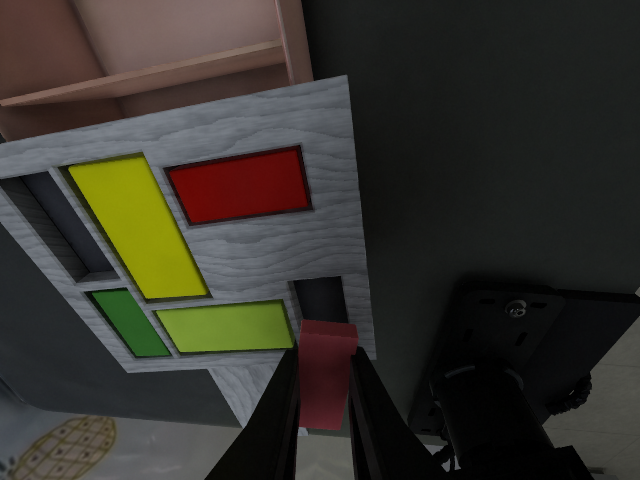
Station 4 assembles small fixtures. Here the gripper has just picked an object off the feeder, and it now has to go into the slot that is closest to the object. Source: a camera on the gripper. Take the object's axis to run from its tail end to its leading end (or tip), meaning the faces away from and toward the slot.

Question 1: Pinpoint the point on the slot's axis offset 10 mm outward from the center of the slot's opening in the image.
(321, 340)
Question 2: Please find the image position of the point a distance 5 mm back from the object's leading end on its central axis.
(322, 380)
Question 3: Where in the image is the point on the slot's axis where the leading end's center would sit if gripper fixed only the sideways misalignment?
(320, 362)
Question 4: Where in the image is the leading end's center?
(321, 368)
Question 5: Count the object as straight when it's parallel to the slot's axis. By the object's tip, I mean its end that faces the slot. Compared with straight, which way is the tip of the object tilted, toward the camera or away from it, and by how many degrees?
Away from the camera, 11°
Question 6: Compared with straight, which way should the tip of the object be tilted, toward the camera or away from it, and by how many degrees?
Toward the camera, 11°
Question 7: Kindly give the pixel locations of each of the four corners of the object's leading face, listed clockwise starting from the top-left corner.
(301, 318), (356, 323), (339, 412), (291, 408)
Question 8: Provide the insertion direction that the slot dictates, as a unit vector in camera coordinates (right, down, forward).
[0.06, -0.51, 0.86]
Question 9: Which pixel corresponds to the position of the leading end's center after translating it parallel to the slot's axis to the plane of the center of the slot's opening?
(324, 327)
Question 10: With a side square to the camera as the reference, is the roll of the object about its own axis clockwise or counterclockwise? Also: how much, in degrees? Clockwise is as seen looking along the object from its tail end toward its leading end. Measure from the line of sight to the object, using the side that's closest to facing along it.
7° clockwise
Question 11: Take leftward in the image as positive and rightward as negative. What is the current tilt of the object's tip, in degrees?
3°
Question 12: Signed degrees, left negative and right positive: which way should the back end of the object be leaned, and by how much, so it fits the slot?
-3°
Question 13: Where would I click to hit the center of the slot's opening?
(322, 321)
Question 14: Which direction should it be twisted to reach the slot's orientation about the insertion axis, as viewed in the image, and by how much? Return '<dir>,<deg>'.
counterclockwise,16
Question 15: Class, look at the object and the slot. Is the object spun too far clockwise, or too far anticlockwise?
clockwise
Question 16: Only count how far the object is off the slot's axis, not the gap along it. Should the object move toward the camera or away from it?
toward
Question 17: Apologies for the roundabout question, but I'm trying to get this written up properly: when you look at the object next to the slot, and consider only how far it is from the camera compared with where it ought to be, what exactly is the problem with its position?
It's too far from the camera
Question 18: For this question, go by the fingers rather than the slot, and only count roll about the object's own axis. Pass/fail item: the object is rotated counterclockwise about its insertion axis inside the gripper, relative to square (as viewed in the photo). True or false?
False
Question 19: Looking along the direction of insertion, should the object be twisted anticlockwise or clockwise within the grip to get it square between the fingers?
anticlockwise
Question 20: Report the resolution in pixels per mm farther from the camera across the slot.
1.7
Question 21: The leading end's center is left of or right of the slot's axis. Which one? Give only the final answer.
right
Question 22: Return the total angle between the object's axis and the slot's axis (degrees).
11
